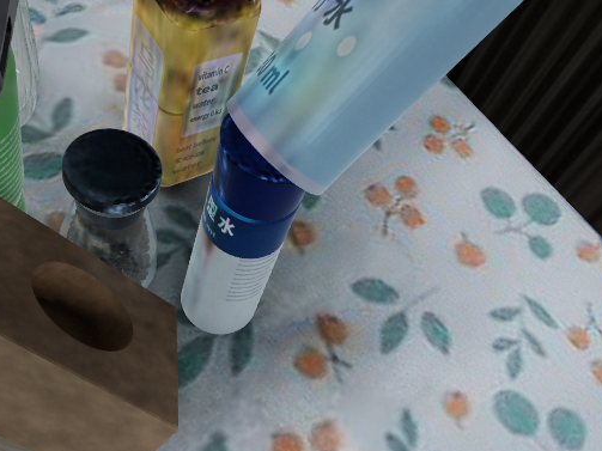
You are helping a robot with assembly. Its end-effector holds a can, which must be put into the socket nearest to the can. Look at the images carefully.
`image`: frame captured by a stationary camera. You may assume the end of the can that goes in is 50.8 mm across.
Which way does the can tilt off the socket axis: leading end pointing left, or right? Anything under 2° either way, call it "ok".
ok

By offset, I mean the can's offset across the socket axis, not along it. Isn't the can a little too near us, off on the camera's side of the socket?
Yes

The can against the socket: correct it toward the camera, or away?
away
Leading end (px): [275, 148]
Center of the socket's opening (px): [84, 305]
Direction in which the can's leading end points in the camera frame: [-0.70, 0.65, 0.29]
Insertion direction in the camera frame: [-0.70, 0.65, 0.29]
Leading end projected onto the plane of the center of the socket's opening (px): [94, 338]
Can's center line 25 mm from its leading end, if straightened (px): [319, 101]
